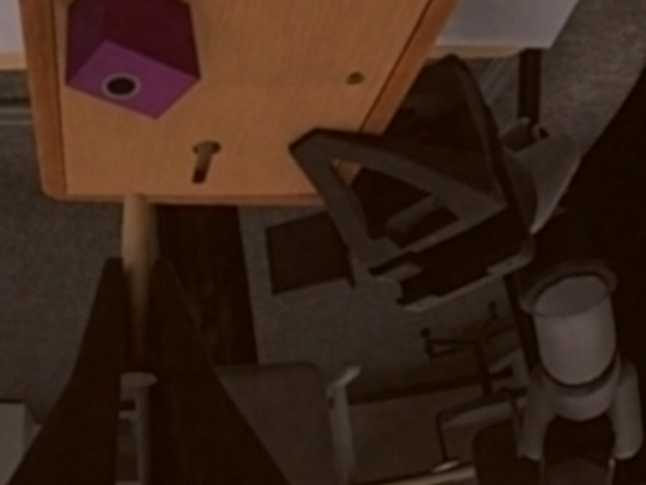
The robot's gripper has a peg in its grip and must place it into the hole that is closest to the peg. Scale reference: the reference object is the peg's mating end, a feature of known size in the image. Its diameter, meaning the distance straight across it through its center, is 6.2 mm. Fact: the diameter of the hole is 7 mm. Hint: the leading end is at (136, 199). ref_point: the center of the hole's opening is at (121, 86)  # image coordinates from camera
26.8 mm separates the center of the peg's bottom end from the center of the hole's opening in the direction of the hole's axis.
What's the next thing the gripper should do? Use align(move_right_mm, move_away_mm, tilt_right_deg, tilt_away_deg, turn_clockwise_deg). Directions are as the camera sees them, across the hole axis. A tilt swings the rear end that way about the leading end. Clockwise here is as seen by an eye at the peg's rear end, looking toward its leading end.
align(-2.1, -6.0, 3, 4, 0)
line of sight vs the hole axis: 50.3°
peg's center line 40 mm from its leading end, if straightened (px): (145, 380)
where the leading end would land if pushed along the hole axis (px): (130, 101)
